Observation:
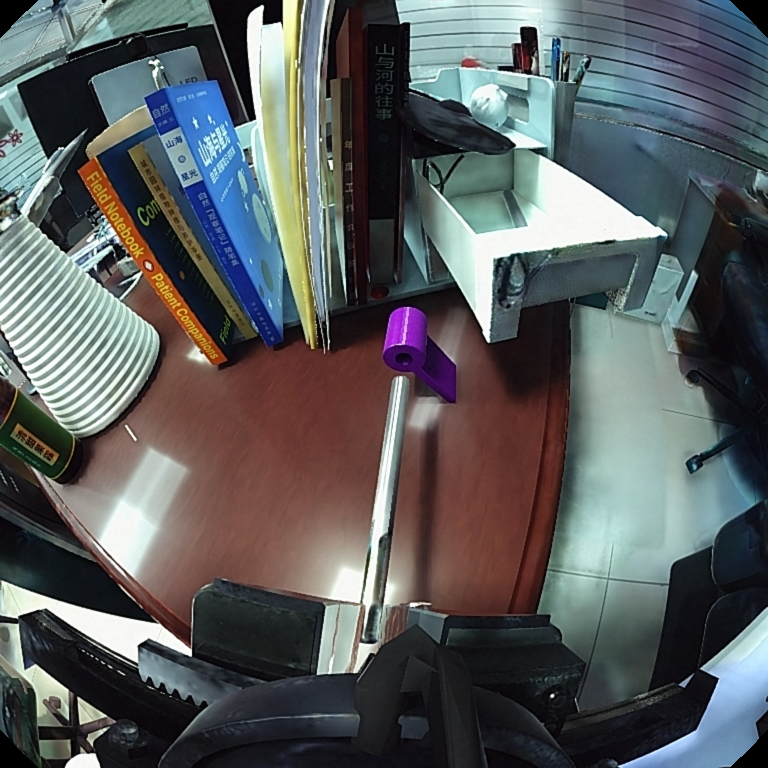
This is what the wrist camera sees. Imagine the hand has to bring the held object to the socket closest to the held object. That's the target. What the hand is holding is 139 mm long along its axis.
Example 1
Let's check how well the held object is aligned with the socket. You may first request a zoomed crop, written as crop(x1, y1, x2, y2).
crop(360, 340, 480, 460)
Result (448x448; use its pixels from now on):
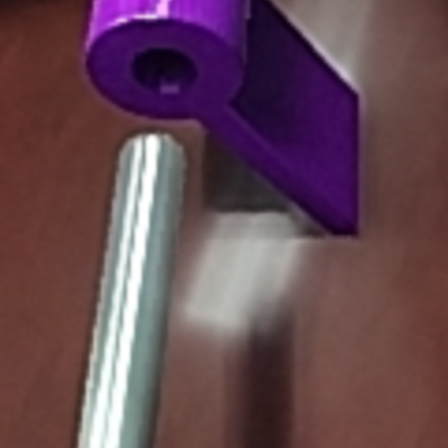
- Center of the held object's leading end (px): x=154, y=145
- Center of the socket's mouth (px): x=163, y=70
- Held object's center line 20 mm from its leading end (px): x=141, y=253
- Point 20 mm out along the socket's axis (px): x=151, y=168
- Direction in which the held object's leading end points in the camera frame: [0.12, -0.78, 0.62]
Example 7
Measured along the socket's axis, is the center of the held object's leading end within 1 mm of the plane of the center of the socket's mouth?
No
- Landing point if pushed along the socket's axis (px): x=166, y=54
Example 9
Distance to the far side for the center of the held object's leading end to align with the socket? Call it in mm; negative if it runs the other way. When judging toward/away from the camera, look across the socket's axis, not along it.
4.0
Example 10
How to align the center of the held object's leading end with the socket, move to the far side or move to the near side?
Far side
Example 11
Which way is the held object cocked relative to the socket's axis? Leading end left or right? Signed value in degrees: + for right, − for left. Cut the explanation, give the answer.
0
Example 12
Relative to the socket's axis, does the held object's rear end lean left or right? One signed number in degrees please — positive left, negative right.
0
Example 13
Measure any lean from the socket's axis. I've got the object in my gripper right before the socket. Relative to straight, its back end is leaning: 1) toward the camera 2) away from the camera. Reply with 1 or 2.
1
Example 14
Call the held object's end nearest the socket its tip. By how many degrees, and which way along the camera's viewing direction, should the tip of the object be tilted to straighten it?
2° toward the camera
